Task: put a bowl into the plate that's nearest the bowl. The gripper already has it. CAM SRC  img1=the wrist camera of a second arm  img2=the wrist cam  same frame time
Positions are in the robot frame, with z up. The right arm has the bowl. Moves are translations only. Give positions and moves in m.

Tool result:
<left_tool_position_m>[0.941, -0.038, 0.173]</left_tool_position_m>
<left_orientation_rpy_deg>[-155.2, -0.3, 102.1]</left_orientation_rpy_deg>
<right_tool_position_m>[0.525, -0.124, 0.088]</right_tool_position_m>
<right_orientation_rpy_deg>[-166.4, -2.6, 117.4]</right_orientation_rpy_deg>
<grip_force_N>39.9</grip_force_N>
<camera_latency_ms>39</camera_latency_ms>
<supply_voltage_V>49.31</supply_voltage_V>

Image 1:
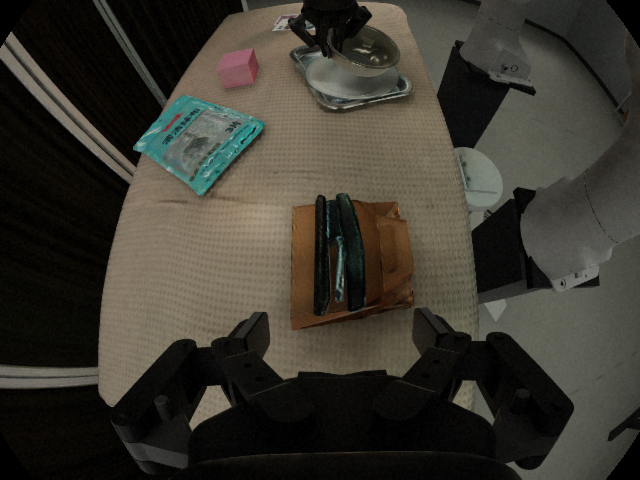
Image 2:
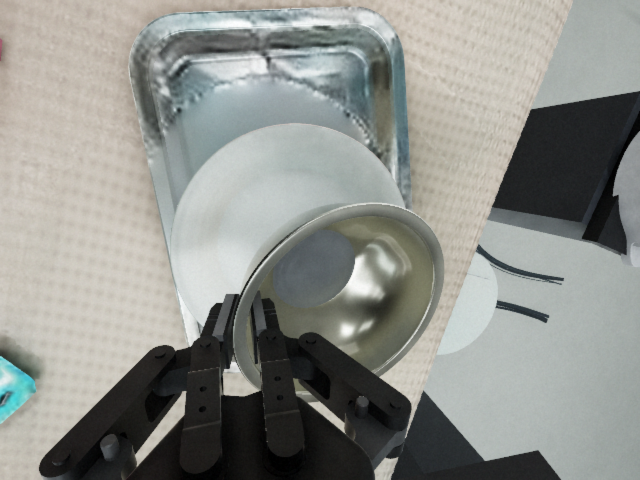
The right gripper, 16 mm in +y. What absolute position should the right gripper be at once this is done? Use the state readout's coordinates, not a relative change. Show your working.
Now at [0.525, -0.124, 0.088]
Move by [0.000, 0.016, 0.000]
x: 0.525 + 0.000 = 0.525
y: -0.124 + 0.016 = -0.108
z: 0.088 + 0.000 = 0.088
=> [0.525, -0.108, 0.088]
